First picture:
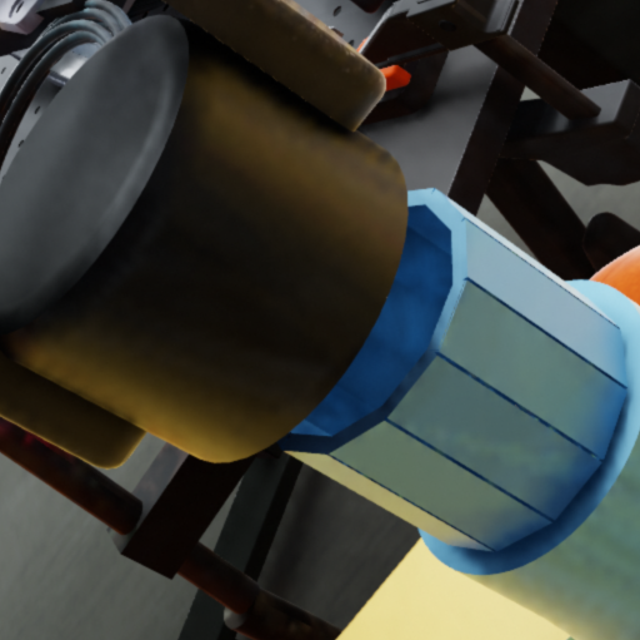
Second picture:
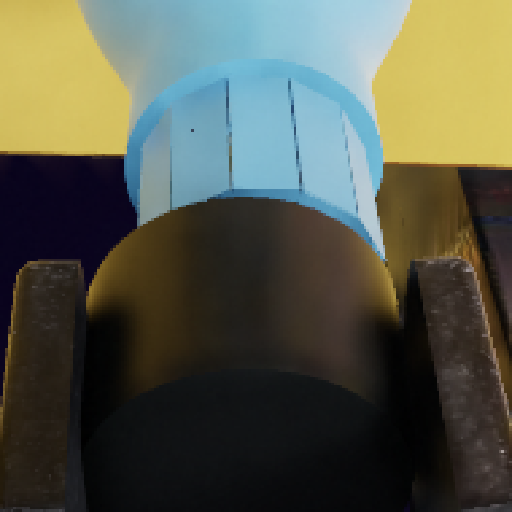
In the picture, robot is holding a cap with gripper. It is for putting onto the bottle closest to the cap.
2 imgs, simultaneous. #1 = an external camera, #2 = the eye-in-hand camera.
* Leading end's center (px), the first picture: (284, 298)
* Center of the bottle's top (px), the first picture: (358, 317)
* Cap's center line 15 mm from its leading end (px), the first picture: (172, 228)
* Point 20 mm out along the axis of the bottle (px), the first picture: (214, 224)
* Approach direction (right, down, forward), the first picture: [0.72, 0.48, 0.49]
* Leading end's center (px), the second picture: (241, 320)
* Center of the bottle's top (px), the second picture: (261, 289)
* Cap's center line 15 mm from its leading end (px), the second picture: (245, 410)
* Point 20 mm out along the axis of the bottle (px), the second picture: (269, 403)
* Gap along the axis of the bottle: 7.6 mm
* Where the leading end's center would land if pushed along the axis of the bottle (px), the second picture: (239, 279)
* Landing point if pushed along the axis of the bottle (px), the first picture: (337, 331)
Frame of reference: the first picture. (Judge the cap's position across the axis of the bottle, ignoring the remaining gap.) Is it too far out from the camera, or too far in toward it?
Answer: Too far out from the camera, 2.2 mm.
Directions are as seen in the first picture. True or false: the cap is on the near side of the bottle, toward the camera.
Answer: False
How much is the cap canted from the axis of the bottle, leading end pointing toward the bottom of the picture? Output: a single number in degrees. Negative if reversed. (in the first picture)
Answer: 0
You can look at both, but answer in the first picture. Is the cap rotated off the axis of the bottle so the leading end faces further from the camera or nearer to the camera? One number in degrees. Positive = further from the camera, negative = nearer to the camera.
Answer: 0
